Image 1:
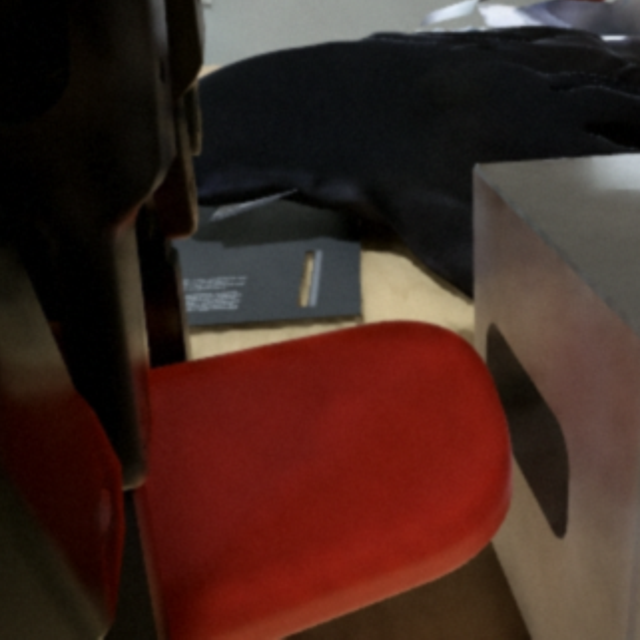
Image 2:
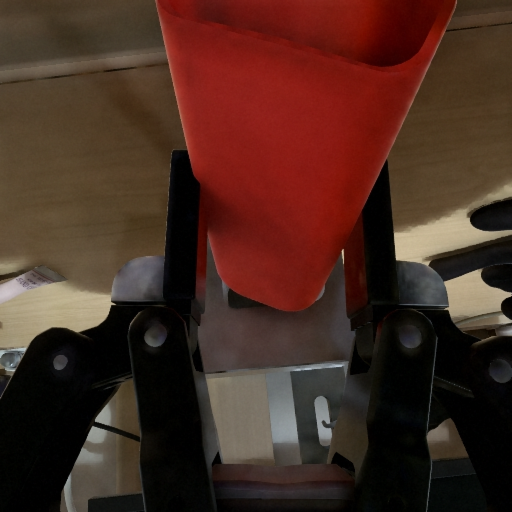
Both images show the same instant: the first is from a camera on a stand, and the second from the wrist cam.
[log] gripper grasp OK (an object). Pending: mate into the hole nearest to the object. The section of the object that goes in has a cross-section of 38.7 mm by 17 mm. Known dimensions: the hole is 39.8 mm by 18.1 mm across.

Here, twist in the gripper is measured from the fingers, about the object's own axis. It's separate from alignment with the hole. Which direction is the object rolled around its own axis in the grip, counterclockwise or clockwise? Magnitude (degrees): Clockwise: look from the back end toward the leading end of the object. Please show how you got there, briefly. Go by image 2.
Across its leading end, its midline runs from x=242, y=278 to x=294, y=297
Square in the fingers, that would run from x=240, y=287 to x=296, y=288
So it's rolled about 21° clockwise
Final answer: clockwise, 21°
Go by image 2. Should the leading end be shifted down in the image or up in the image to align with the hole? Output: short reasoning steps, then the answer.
Leading end at x=268, y=287, hole at x=273, y=282
Gap along the axis ≈ 4.0 mm
Pushed straight in, it lands at x=268, y=290
Its miss has a component of 8.1 px down in the image
Scale that way ≈ 2.52 px/mm
Offset = 8.1 / 2.52 = 3.2 mm
Final answer: up
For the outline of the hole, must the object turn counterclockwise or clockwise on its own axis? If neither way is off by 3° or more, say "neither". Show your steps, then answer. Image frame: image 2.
Across its leading end, its midline runs from x=242, y=278 to x=294, y=297
Matched to the hole, that would run from x=240, y=289 to x=296, y=285
So it's rolled about 27° clockwise
Final answer: counterclockwise
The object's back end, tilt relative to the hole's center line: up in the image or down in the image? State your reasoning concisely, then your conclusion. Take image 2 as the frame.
Leading end at x=268, y=287
50 mm back along its center line: x=275, y=213
If it were straight, that would be at x=271, y=241
The difference has a component of 28.7 px up in the image
At about 3.49 px/mm, that's 28.7 / 3.49 = 8.2 mm
Its back end leans asin(8.2 / 50) = 9° that way, so its leading end points down in the image
Final answer: up
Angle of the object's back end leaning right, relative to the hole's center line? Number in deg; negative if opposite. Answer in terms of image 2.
1
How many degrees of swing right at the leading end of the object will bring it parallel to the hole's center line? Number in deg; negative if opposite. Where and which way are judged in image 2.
1
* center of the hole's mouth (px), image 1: x=520, y=418
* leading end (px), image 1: x=500, y=413
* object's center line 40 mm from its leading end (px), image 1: x=213, y=496
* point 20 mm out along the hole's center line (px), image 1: x=386, y=440
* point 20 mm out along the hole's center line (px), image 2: x=275, y=267
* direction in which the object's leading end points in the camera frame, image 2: [-0.01, 0.47, 0.88]
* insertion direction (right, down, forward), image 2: [0.01, 0.31, 0.95]
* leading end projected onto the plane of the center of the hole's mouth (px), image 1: x=526, y=409
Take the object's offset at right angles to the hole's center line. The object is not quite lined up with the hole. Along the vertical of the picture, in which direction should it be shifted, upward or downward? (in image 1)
Downward
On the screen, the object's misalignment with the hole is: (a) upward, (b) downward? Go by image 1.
(a) upward
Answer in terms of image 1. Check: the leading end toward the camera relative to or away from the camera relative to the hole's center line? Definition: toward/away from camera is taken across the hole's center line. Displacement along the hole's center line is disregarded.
toward
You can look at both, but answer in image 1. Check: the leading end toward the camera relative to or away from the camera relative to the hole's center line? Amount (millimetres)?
toward, 3.8 mm
